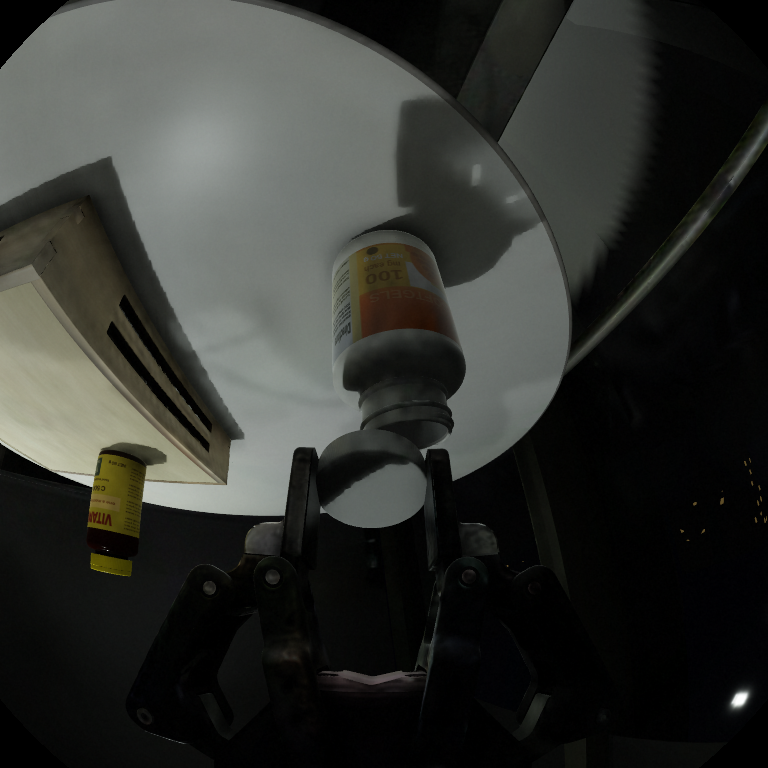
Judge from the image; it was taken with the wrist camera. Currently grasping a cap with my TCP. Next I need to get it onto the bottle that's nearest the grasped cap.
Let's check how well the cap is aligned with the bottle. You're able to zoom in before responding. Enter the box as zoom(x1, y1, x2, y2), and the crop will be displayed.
zoom(220, 260, 530, 570)
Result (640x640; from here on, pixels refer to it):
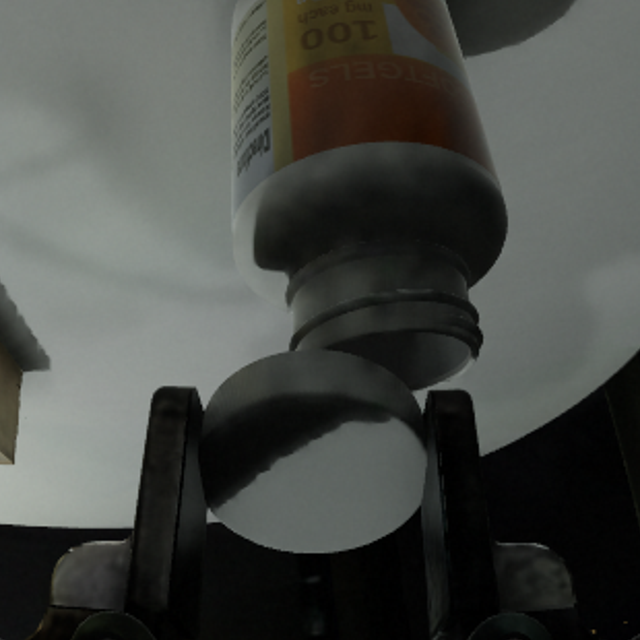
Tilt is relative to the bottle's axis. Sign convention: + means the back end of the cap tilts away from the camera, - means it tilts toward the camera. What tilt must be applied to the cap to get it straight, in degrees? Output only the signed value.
+31
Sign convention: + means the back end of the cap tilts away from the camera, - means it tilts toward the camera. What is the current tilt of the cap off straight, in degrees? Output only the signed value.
-31
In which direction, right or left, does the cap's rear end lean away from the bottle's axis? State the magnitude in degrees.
1 degree left
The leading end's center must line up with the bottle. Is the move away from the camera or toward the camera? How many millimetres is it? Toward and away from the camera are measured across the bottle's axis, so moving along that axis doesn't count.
1 mm away
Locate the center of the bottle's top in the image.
(388, 368)
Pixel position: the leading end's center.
(313, 439)
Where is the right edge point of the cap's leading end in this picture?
(424, 428)
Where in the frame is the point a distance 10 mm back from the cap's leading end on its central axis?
(313, 478)
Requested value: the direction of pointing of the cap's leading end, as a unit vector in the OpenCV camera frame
[-0.03, -0.47, 0.88]
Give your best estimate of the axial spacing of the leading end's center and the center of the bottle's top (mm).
13
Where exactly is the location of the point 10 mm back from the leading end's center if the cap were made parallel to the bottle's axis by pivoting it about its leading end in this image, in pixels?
(317, 492)
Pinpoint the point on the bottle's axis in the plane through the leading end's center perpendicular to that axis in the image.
(397, 432)
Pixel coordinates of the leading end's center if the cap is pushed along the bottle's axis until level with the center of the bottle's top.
(307, 375)
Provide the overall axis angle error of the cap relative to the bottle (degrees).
31
